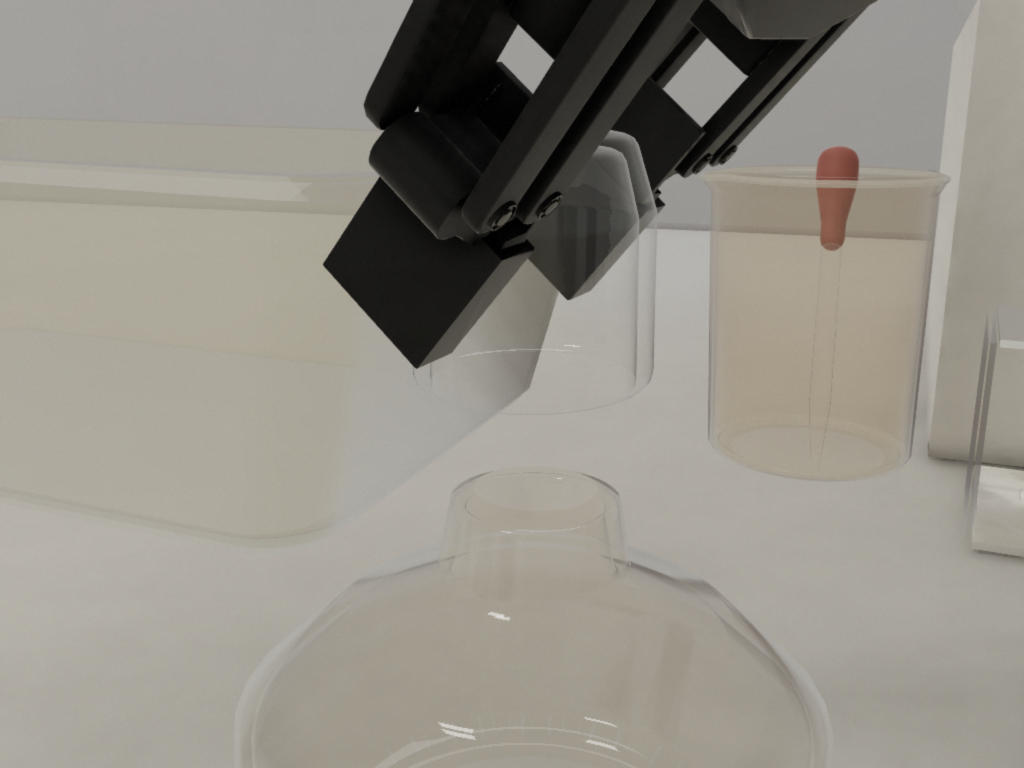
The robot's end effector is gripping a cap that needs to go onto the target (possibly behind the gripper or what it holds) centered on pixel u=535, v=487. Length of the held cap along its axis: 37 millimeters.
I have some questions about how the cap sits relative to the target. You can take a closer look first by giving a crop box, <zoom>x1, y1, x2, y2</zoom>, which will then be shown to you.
<zoom>300, 260, 670, 630</zoom>
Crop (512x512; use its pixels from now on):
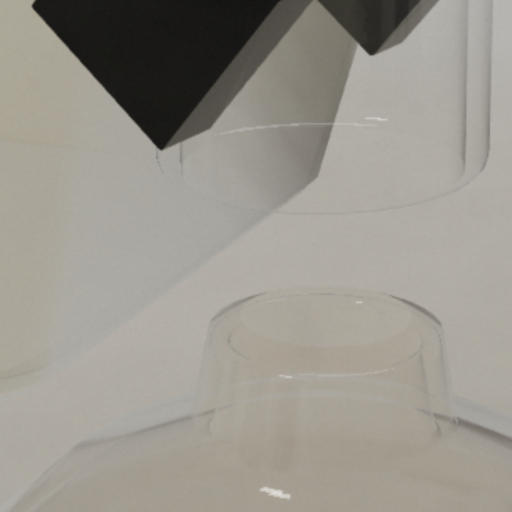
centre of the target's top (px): (325, 314)
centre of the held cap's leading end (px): (323, 170)
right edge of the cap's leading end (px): (485, 168)
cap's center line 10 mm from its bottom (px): (321, 75)
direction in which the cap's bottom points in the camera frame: [0.02, 0.96, 0.27]
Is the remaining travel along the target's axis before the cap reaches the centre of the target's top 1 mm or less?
no
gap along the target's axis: 0.0150 m
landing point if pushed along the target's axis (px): (322, 306)
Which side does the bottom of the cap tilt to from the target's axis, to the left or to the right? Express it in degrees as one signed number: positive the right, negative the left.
+1
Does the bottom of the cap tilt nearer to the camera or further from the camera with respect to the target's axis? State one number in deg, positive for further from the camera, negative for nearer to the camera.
+1
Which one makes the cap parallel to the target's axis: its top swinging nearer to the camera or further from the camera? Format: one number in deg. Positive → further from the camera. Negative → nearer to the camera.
+1
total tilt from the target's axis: 1 deg
